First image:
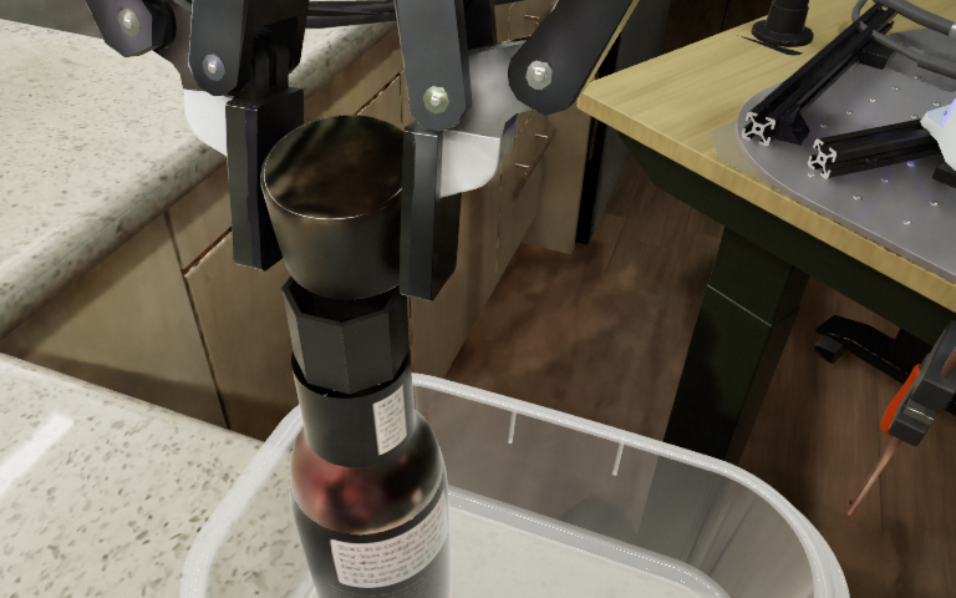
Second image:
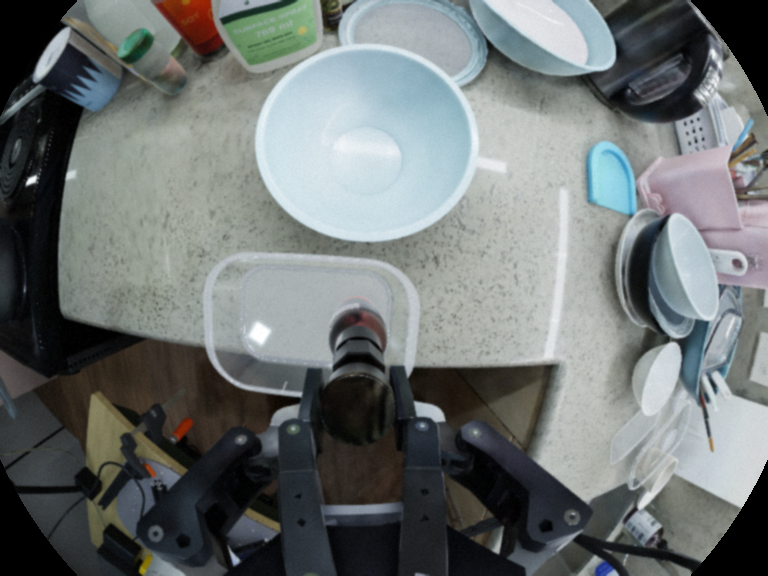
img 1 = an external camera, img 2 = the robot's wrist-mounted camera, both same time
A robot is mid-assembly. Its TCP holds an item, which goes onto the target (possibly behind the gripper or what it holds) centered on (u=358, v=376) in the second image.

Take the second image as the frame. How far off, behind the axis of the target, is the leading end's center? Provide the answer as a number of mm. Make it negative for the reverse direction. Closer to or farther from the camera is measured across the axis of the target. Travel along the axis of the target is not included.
7.6
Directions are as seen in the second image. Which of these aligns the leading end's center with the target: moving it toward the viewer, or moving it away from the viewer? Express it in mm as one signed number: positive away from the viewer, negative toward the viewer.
-7.6
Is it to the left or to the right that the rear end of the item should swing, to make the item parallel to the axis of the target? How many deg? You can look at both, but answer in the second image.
Right, 1°
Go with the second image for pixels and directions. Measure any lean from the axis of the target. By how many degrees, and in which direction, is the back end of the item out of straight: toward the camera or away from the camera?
11°, toward the camera
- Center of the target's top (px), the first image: (343,285)
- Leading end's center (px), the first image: (356,244)
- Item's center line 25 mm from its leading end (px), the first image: (339,163)
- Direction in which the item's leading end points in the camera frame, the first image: [0.02, 0.62, 0.78]
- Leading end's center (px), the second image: (358,395)
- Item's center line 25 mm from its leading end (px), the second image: (357,411)
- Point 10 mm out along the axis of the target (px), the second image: (359,384)
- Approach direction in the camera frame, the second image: [-0.09, -0.11, 0.99]
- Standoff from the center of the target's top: 6.8 mm
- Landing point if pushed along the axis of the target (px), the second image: (358,389)
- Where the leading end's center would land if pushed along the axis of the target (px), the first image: (358,266)
